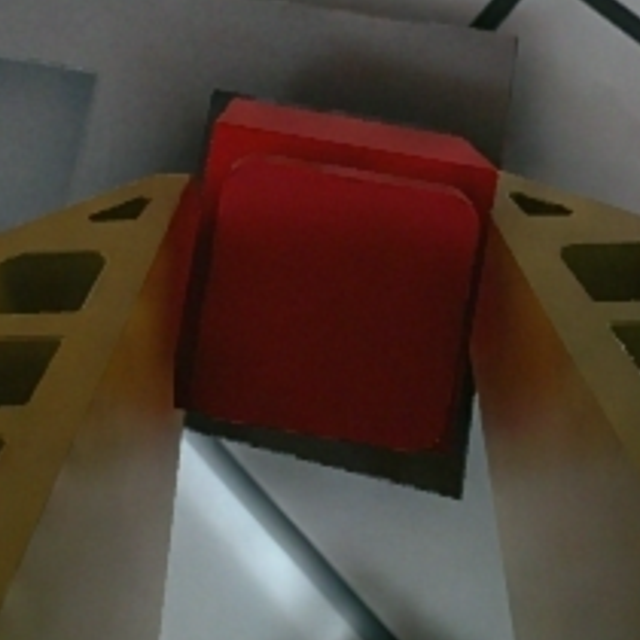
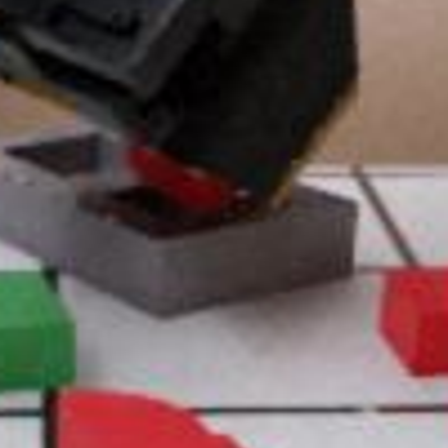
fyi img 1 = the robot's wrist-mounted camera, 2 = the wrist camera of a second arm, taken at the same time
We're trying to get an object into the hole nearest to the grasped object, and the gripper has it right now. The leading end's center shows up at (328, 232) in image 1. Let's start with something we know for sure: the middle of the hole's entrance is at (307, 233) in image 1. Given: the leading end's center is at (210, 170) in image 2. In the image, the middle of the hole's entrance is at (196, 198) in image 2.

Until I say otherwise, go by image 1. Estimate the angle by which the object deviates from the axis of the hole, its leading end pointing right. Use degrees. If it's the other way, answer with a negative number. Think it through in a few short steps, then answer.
Leading end at (328, 232)
20 mm back along its center line: (333, 292)
If it were straight, that would be at (306, 246)
The difference has a component of 25.8 px right
At about 9.19 px/mm, that's 25.8 / 9.19 = 2.8 mm
Its back end leans asin(2.8 / 20) = 8° that way, so its leading end points left
=> -8
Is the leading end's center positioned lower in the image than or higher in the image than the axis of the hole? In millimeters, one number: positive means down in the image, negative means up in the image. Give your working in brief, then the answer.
Leading end at (328, 232), hole at (307, 233)
Gap along the axis ≈ 7.9 mm
Pushed straight in, it lands at (334, 228)
Its miss has a component of 5.0 px up in the image
Scale that way ≈ 7.19 px/mm
Offset = 5.0 / 7.19 = 0.7 mm
=> -0.7
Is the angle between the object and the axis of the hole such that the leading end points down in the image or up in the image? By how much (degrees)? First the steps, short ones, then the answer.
Leading end at (328, 232)
20 mm back along its center line: (333, 292)
If it were straight, that would be at (306, 246)
The difference has a component of 46.4 px down in the image
At about 9.81 px/mm, that's 46.4 / 9.81 = 4.7 mm
Its back end leans asin(4.7 / 20) = 14° that way, so its leading end points up in the image
=> Up, 14°
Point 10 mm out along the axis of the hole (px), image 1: (295, 239)
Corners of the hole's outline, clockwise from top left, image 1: (213, 88), (451, 129), (414, 398), (160, 339)
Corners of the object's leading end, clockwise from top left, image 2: (127, 167), (223, 126), (295, 173), (196, 216)
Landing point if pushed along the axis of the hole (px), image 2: (209, 200)
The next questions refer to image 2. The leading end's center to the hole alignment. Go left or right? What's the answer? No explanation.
Left
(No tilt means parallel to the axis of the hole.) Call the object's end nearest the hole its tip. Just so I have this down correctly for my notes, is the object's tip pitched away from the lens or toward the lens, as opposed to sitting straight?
Away
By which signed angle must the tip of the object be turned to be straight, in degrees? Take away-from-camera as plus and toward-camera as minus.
-16°
